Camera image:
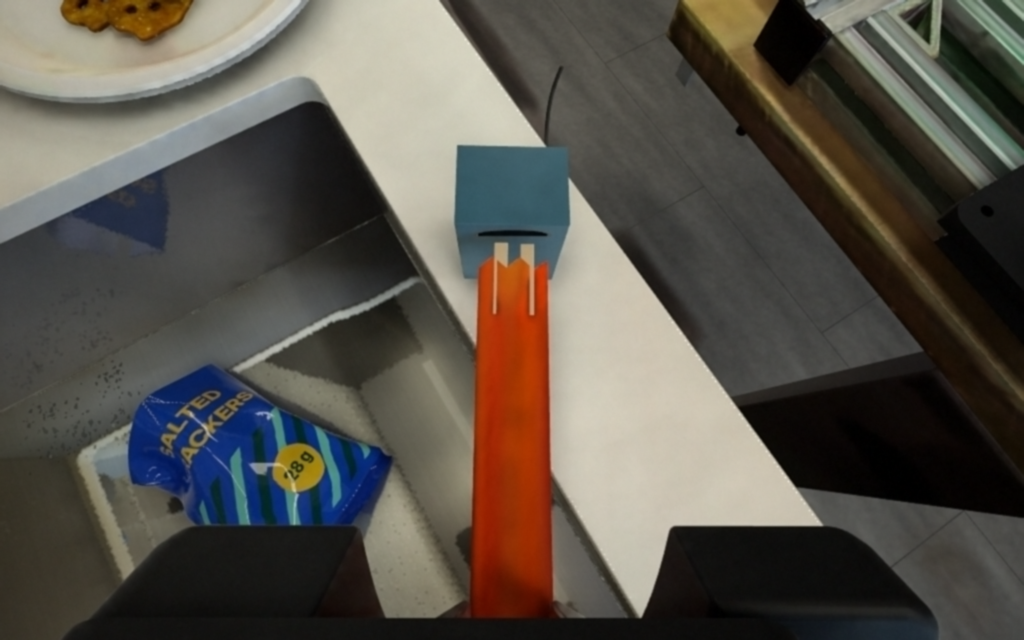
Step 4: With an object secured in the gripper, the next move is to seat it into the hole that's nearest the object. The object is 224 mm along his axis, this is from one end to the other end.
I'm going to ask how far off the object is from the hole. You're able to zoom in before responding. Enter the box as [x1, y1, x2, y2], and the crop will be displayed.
[400, 160, 720, 480]
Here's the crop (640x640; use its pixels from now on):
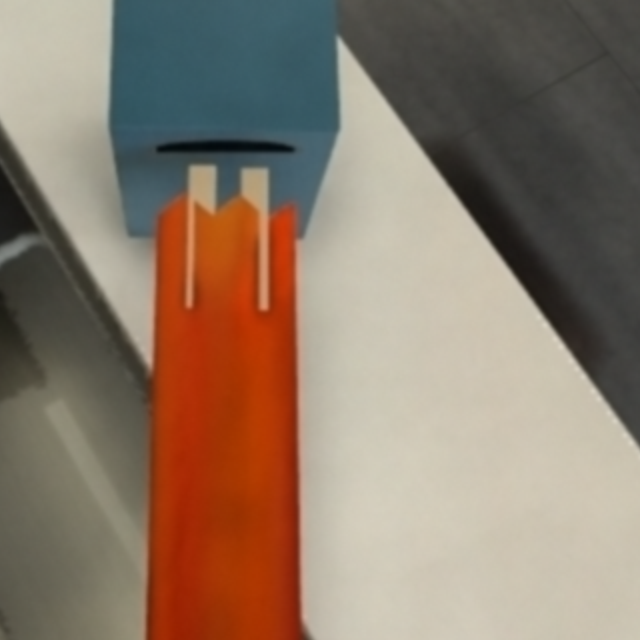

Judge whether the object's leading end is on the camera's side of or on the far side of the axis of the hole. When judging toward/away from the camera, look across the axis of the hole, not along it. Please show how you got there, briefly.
Leading end at [228, 169], hole at [225, 146]
Gap along the axis ≈ 5.5 mm
Pushed straight in, it lands at [228, 142]
Its miss has a component of 3.6 px towards the camera
Scale that way ≈ 2.38 px/mm
Offset = 3.6 / 2.38 = 1.5 mm
Answer: camera's side

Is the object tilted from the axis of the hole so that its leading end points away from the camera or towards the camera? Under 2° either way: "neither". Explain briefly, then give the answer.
If it were straight, the object would be seen about 65° from end-on
It's seen about 65° from end-on
Its back end leans 65 - 65 = 0°
Answer: neither

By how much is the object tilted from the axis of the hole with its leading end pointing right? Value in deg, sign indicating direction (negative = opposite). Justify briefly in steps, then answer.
Leading end at [228, 169]
50 mm back along its center line: [226, 433]
If it were straight, that would be at [229, 433]
The difference has a component of 2.7 px left
At about 5.75 px/mm, that's 2.7 / 5.75 = 0.5 mm
Its back end leans asin(0.5 / 50) = 1° that way, so its leading end points right
Answer: 1

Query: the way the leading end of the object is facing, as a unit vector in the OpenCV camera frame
[0.01, -0.96, 0.27]

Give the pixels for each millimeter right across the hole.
5.2
